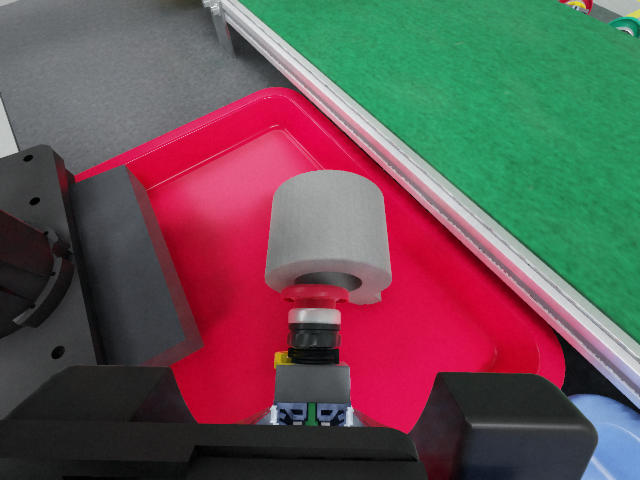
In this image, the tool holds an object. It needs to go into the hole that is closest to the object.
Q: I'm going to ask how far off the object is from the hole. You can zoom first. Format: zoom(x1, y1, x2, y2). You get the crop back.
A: zoom(180, 210, 430, 460)
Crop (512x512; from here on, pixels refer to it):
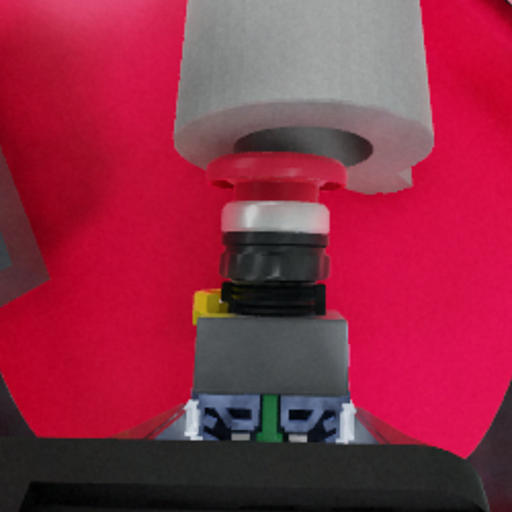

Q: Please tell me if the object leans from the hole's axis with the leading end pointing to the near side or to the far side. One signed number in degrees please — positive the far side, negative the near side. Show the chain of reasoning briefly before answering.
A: If it were straight, the object would be seen about 72° from end-on
It's seen about 81° from end-on
Its rear end leans 81 - 72 = 9° to the far side, so its leading end points to the near side
Answer: -9

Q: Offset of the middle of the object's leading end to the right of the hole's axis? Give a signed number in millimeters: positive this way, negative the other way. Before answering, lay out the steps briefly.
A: Leading end at [277, 157], hole at [302, 151]
Gap along the axis ≈ 3.4 mm
Pushed straight in, it lands at [277, 145]
Its miss has a component of 25.5 px left
Scale that way ≈ 3.47 px/mm
Offset = 25.5 / 3.47 = 7.3 mm
Answer: -7.3

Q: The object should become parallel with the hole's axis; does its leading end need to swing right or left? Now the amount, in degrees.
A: 0°

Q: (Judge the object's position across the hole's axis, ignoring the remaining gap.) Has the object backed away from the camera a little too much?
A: No

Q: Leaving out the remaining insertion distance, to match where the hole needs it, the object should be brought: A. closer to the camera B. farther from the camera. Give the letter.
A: B

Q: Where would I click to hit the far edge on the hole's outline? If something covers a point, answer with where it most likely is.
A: [301, 172]

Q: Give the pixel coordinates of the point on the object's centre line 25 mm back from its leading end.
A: [274, 250]

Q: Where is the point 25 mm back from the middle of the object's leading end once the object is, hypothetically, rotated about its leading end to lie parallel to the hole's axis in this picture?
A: [275, 248]

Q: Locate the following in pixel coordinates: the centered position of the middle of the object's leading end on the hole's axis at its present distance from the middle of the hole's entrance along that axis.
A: [302, 162]
